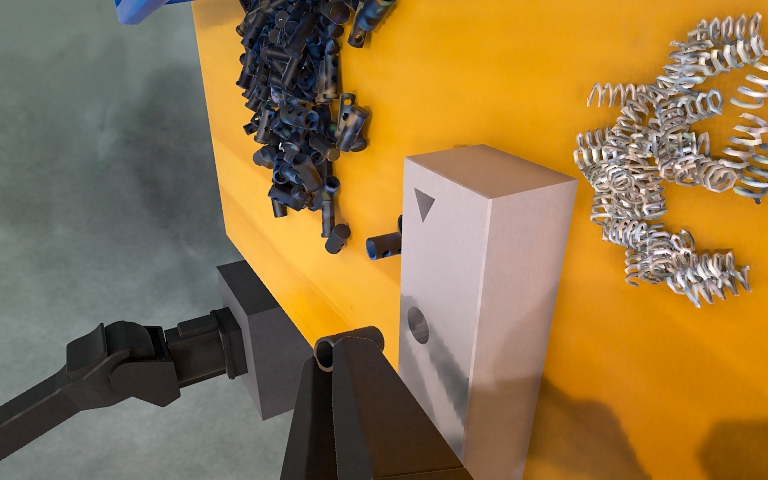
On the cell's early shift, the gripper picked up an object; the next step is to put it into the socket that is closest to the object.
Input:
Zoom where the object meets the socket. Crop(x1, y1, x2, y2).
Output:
crop(290, 210, 490, 410)
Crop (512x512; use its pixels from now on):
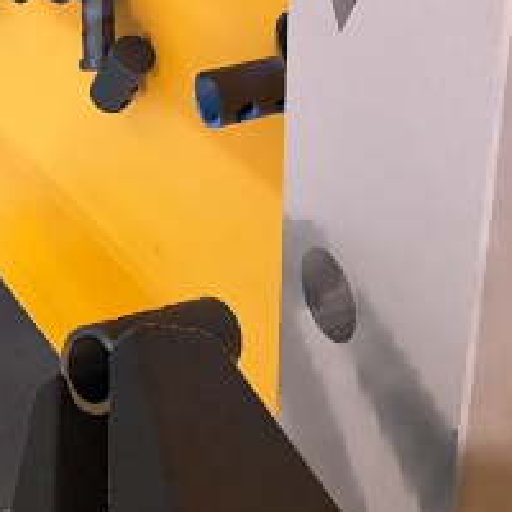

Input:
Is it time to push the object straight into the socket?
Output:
No. Tilt the object's back end 2 deg down in the image and 25 deg farther from the camera, pivoting on its leading end. Shift the object 2.4 mm farther from the camera. Then slide it straight in.
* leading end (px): (213, 335)
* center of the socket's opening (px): (327, 295)
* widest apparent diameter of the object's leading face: 81 px
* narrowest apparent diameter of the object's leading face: 59 px
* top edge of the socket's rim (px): (311, 247)
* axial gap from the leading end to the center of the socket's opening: 15.7 mm
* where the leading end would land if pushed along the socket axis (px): (337, 292)
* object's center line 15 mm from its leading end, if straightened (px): (83, 380)
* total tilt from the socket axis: 25 deg
